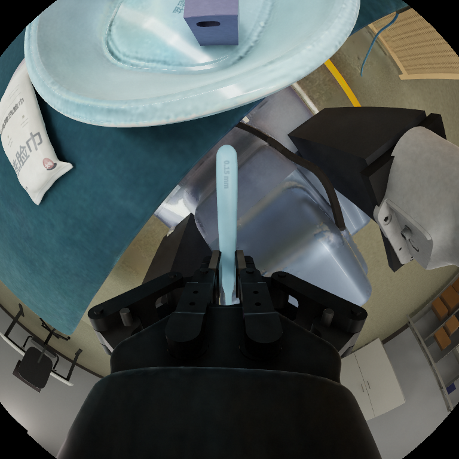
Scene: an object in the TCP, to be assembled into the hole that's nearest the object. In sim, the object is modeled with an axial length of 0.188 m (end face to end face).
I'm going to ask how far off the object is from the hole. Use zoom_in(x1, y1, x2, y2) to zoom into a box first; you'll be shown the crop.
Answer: zoom_in(110, 0, 350, 240)
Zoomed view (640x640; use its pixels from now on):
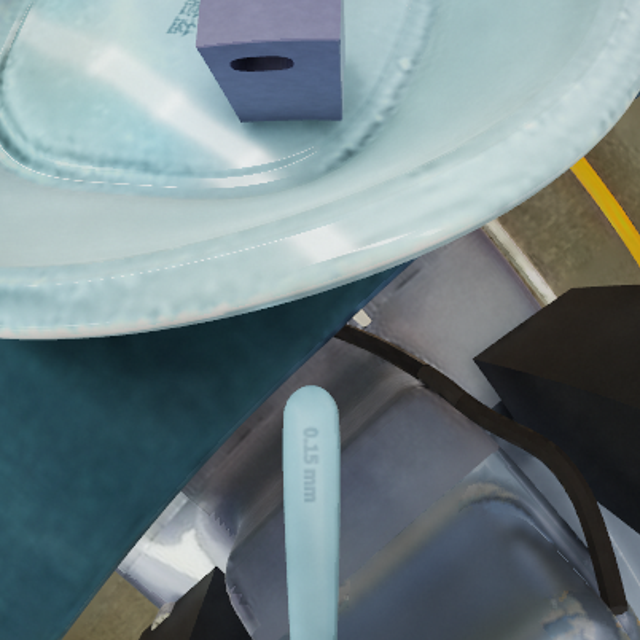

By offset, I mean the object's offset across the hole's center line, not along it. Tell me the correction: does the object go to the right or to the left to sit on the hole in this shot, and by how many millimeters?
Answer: To the left, 15.9 millimeters

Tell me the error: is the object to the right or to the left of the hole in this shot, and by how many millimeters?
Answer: To the right, 15.9 millimeters

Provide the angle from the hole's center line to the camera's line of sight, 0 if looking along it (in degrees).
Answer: 61°

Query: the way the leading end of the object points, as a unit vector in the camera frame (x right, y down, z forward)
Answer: [0.02, -0.96, -0.28]

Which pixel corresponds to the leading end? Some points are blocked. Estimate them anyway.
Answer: (311,385)

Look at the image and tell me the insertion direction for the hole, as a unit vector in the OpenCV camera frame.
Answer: [0.03, -0.86, -0.51]

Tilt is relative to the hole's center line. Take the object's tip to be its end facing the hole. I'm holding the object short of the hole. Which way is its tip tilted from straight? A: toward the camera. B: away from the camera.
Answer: B

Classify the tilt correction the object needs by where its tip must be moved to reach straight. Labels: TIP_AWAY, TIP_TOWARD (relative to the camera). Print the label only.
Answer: TIP_TOWARD

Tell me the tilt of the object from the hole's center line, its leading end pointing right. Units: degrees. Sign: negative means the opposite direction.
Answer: 0

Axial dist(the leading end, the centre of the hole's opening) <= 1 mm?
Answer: no

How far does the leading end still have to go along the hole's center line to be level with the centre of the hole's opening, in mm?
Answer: 94.7 mm

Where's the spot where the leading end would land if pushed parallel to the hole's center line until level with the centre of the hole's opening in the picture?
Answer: (323,64)
